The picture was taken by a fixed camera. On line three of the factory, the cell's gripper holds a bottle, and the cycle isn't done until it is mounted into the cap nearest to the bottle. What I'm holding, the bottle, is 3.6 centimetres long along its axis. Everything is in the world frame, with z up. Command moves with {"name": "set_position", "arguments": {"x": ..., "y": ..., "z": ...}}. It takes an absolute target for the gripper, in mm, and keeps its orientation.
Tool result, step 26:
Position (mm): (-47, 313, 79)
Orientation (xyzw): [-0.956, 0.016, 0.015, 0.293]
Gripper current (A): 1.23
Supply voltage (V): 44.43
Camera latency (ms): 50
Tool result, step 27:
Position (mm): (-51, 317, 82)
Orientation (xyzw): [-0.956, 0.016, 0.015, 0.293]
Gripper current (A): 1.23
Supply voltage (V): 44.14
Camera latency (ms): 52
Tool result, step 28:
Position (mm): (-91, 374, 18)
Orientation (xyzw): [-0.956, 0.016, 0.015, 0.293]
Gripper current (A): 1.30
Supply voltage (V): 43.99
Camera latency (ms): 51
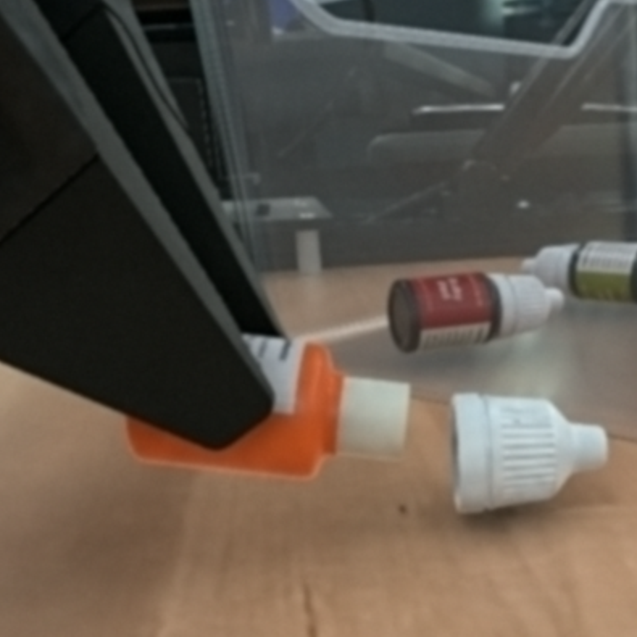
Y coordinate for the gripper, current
374
